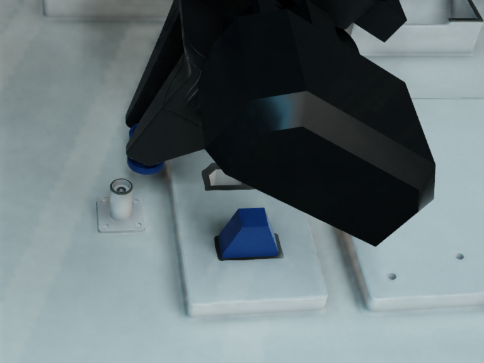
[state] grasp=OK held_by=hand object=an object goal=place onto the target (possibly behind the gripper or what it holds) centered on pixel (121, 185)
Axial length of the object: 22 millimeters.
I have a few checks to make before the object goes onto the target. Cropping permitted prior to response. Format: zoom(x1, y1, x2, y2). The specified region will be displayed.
zoom(90, 120, 210, 240)
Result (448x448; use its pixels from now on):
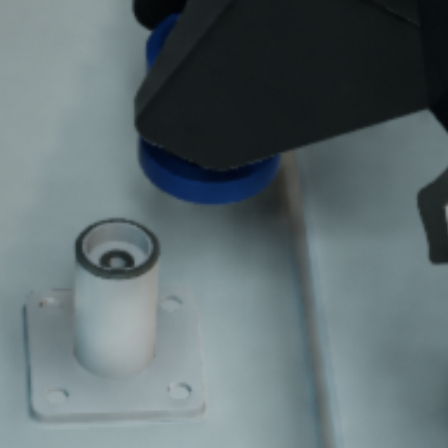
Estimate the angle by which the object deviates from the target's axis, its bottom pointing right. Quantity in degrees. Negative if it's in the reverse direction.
+0.2
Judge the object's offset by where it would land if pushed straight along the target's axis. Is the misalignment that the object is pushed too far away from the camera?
Yes
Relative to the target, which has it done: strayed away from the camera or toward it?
away
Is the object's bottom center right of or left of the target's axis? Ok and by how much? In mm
9 mm right
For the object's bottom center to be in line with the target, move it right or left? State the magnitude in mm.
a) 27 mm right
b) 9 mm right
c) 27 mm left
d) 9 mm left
d
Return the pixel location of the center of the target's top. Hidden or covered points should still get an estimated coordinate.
(117, 246)
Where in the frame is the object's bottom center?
(209, 157)
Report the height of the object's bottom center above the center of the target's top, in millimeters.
5
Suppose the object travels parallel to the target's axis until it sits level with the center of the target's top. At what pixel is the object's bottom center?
(207, 191)
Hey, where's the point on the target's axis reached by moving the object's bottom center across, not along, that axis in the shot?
(118, 212)
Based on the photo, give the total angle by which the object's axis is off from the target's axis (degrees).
0.3
